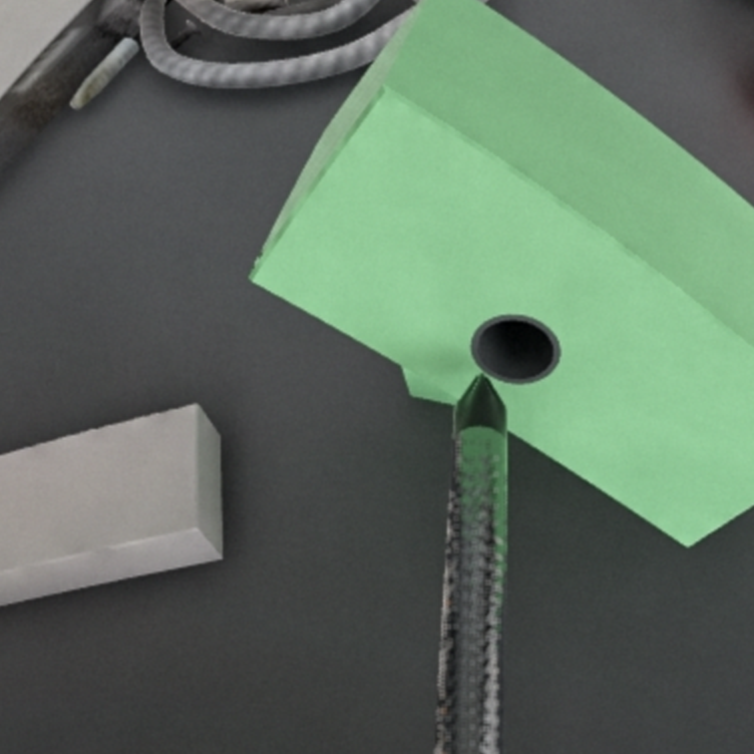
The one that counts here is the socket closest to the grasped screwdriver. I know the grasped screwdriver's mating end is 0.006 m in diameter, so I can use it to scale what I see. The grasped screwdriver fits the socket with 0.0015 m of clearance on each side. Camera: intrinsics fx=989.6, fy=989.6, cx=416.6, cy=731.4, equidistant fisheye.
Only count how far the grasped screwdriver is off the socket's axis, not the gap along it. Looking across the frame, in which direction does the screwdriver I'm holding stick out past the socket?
To the left.
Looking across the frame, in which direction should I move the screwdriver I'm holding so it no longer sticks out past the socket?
To the right.
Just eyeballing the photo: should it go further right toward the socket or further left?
It should go further right.
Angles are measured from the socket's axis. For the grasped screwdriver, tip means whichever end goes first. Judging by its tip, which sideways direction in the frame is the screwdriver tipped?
Left
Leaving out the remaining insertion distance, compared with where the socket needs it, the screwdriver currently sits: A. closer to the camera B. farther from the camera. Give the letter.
B
